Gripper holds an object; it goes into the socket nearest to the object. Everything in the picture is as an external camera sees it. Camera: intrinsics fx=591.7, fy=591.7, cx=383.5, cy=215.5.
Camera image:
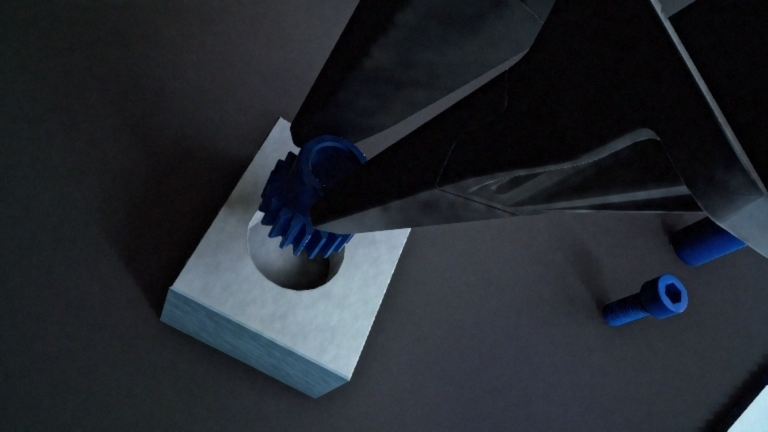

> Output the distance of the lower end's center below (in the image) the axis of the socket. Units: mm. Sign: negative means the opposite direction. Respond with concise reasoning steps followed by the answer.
Lower end at (307, 213), socket at (297, 242)
Gap along the axis ≈ 14.7 mm
Pushed straight in, it lands at (291, 238)
Its miss has a component of 3.0 px toward the top of the picture
Scale that way ≈ 3.7 px/mm
Offset = 3.0 / 3.7 = 0.8 mm
Answer: -0.8

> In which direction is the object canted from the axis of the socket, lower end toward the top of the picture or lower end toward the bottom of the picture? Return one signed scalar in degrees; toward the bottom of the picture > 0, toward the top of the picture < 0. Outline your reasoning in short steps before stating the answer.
Lower end at (307, 213)
20 mm back along its center line: (336, 167)
If it were straight, that would be at (336, 172)
The difference has a component of 4.6 px toward the top of the picture
At about 4.32 px/mm, that's 4.6 / 4.32 = 1.1 mm
Its rear end leans asin(1.1 / 20) = 3° that way, so its lower end points toward the bottom of the picture
Answer: 3
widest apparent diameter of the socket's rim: 101 px
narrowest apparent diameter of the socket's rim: 90 px
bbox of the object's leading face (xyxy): [258, 171, 354, 259]
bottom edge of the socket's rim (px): (293, 290)
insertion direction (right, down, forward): [-0.39, 0.41, 0.83]
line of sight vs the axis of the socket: 27°
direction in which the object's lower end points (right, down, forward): [-0.39, 0.46, 0.80]
